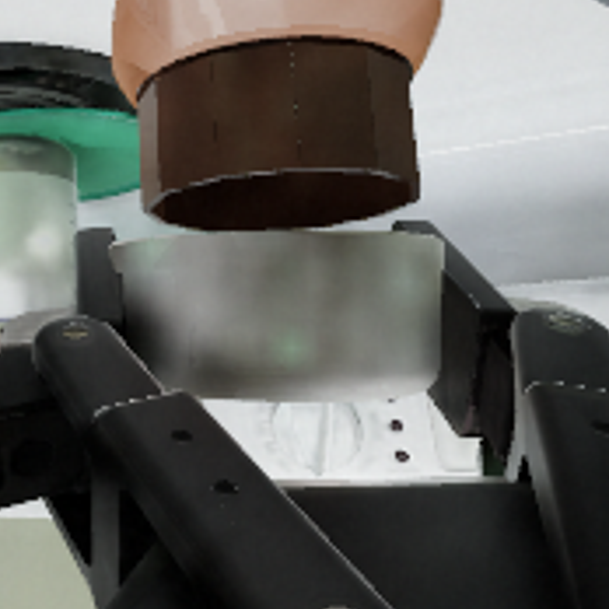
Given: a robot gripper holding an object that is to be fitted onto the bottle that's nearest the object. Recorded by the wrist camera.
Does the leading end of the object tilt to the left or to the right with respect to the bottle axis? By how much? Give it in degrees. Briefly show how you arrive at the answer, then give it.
Leading end at x=268, y=244
20 mm back along its center line: x=272, y=364
If it were straight, that would be at x=276, y=364
The difference has a component of 4.4 px to the left
At about 6.24 px/mm, that's 4.4 / 6.24 = 0.7 mm
Its tail end leans asin(0.7 / 20) = 2° that way, so its leading end points to the right
Final answer: right, 2 degrees

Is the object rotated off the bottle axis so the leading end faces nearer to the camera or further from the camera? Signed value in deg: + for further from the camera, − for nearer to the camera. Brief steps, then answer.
If it were straight, the object would be seen about 79° from end-on
It's seen about 86° from end-on
Its tail end leans 86 - 79 = 7° further from the camera, so its leading end points nearer to the camera
Final answer: -7

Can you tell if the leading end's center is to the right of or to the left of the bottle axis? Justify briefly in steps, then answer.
Leading end at x=268, y=244, bottle at x=278, y=206
Gap along the axis ≈ 7.7 mm
Pushed straight on, it lands at x=265, y=200
Its miss has a component of 12.7 px to the left
Scale that way ≈ 5.94 px/mm
Offset = 12.7 / 5.94 = 2.1 mm
Final answer: left

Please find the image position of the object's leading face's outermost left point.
x=109, y=247

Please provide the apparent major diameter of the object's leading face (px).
335 px

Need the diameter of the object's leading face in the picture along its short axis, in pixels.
24 px

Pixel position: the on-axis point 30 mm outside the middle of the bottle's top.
x=290, y=380
